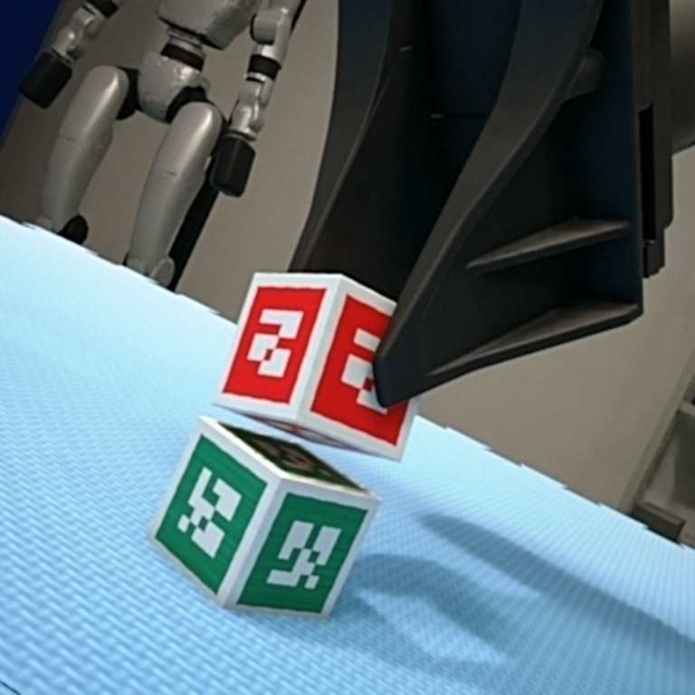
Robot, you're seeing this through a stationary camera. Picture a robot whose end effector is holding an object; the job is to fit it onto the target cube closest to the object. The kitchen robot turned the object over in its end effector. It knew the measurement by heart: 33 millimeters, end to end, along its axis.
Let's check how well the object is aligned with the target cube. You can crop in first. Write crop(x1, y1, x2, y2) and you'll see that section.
crop(120, 290, 420, 590)
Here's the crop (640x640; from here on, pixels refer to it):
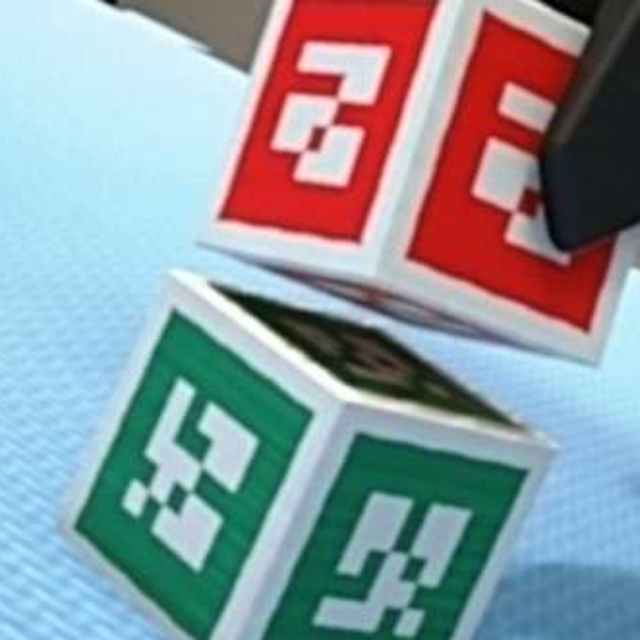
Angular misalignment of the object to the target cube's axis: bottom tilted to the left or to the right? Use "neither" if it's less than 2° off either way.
Right
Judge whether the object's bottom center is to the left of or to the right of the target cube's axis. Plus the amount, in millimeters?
0 mm
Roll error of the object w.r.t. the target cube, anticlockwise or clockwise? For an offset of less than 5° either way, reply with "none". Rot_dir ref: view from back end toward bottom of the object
Clockwise
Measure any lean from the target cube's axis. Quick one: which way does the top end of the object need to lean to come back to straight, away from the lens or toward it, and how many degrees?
Toward the lens, 14°
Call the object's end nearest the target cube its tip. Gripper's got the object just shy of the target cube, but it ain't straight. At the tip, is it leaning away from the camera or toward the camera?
Toward
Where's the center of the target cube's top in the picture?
(365,357)
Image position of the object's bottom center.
(394,306)
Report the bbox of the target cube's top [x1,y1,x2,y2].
[167, 267, 563, 447]
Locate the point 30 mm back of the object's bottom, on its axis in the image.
(478,46)
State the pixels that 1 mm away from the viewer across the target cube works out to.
1.7
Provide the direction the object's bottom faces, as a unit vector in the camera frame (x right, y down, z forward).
[-0.30, 0.94, -0.17]
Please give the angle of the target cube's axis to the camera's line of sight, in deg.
79°
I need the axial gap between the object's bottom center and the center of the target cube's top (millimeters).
6 mm
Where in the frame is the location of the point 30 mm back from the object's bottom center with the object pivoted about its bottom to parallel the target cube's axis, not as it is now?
(510,53)
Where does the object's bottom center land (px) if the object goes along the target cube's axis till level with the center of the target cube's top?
(370,358)
